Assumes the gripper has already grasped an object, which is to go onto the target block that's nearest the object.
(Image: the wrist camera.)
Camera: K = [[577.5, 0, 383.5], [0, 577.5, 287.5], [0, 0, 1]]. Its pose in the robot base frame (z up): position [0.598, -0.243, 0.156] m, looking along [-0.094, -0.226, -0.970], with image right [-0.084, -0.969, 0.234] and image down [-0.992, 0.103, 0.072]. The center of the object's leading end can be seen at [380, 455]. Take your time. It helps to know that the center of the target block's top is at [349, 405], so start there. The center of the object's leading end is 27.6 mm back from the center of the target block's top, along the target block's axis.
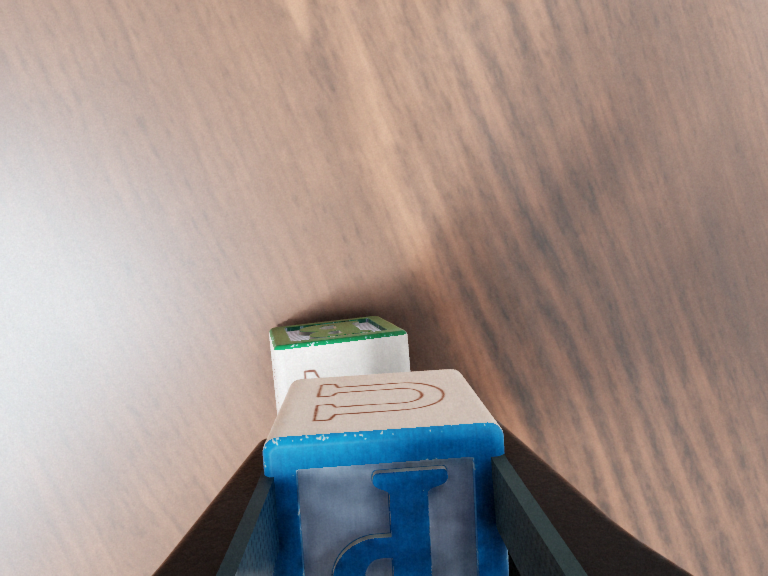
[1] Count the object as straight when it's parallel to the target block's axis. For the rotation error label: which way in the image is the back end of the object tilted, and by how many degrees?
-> Left, 10.8°
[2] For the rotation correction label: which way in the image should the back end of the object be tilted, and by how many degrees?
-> Right, 10.8°
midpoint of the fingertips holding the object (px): [381, 458]
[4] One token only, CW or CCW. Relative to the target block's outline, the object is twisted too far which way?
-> CW
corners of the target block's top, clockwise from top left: [274, 346], [408, 329], [418, 459], [288, 482]
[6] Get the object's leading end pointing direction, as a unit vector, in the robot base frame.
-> [0.01, -0.19, -0.98]
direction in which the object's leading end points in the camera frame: [-0.05, -0.10, 0.99]
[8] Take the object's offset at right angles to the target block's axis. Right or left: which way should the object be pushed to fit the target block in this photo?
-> It should be pushed to the left.
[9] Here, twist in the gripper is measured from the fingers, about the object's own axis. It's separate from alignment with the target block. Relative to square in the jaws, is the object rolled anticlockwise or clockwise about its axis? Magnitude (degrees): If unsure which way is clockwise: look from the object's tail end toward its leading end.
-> clockwise, 1.2°
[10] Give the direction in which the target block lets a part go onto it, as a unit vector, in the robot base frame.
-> [0.00, 0.00, -1.00]
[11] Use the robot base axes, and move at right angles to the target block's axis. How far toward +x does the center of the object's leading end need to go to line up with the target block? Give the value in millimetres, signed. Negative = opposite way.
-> +1.8
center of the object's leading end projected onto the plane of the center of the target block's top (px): [352, 412]
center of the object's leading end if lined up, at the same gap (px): [376, 446]
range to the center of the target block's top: 13.3 cm
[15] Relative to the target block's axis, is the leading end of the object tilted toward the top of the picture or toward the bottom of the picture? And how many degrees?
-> up, 1.2°
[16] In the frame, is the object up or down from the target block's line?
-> It's down from the line in the frame.
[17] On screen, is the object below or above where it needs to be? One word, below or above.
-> below
